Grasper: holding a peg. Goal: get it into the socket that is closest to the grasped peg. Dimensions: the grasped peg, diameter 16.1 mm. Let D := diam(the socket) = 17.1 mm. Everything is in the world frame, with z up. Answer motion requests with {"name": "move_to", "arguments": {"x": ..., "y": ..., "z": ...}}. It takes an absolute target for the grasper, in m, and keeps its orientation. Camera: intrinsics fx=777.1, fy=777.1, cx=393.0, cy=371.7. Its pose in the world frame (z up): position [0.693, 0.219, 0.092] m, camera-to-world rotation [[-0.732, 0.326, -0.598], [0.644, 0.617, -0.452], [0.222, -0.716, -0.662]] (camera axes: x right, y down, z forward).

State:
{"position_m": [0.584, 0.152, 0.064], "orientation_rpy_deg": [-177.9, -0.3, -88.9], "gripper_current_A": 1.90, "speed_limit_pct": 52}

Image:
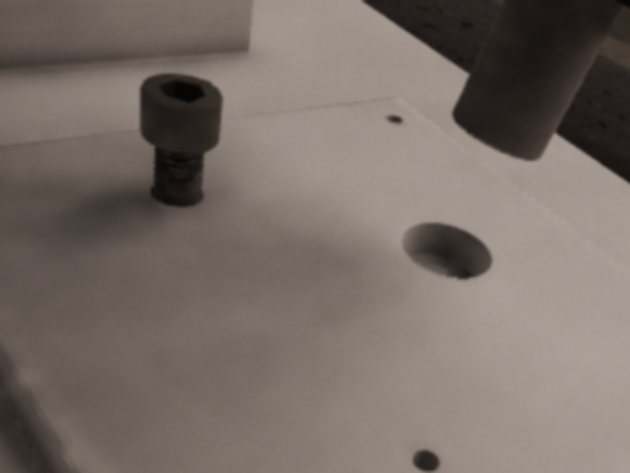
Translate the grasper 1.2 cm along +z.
{"name": "move_to", "arguments": {"x": 0.584, "y": 0.152, "z": 0.076}}

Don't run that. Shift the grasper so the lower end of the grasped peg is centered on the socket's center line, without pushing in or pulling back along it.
{"name": "move_to", "arguments": {"x": 0.583, "y": 0.149, "z": 0.064}}

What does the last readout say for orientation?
[-177.9, -0.3, -88.9]
